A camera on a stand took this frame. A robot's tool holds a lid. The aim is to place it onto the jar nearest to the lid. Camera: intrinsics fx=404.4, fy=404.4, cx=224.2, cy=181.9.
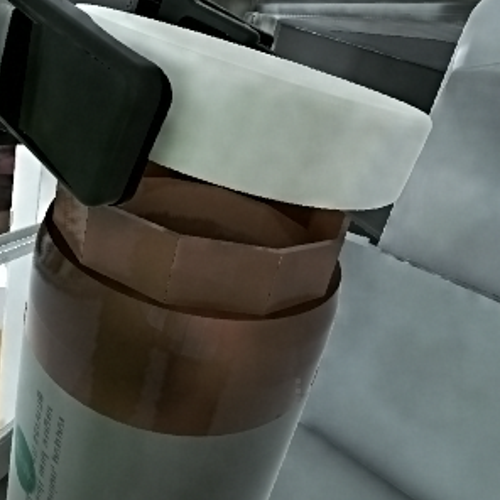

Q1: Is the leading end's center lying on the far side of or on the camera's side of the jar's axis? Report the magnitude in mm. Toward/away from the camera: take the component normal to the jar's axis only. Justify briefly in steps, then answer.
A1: Leading end at [233, 128], jar at [211, 178]
Gap along the axis ≈ 13.2 mm
Pushed straight on, it lands at [220, 182]
Its miss has a component of 2.0 px towards the camera
Scale that way ≈ 1.31 px/mm
Offset = 2.0 / 1.31 = 1.5 mm
Answer: camera's side, 1.5 mm

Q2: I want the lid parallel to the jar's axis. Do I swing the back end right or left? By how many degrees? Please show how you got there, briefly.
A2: Leading end at [233, 128]
10 mm back along its center line: [247, 84]
If it were straight, that would be at [244, 83]
The difference has a component of 2.8 px right
At about 4.65 px/mm, that's 2.8 / 4.65 = 0.6 mm
Its back end leans asin(0.6 / 10) = 3° that way, so its leading end points left
Answer: left, 3 degrees

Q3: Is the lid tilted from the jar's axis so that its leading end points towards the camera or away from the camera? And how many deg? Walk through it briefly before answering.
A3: If it were straight, the lid would be seen about 80° from end-on
It's seen about 77° from end-on
Its back end leans 80 - 77 = 3° towards the camera, so its leading end points away from the camera
Answer: away, 3 degrees

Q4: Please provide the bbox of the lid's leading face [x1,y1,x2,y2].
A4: [56, 76, 398, 211]

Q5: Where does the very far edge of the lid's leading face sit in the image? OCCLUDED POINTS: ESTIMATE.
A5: [239, 101]

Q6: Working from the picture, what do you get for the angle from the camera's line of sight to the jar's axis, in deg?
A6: 72 degrees

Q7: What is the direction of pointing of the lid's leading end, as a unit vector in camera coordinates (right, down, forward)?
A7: [-0.29, 0.89, 0.35]
